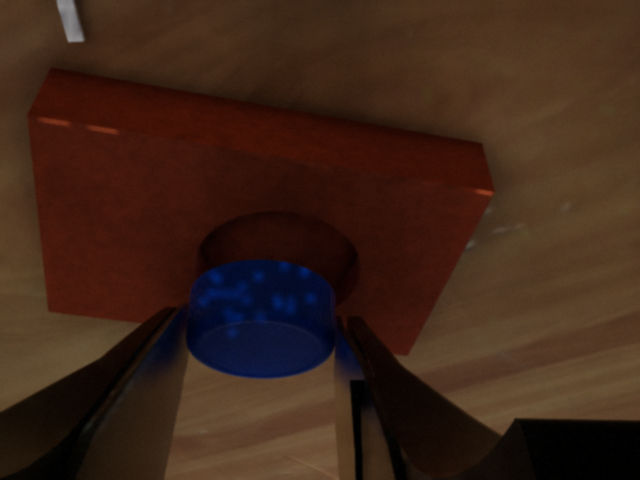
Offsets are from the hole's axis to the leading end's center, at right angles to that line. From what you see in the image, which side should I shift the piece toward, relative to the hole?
The right
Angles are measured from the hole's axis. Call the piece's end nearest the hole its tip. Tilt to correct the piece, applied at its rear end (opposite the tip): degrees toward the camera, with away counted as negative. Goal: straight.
9°
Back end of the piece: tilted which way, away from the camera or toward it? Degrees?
Away from the camera, 9°
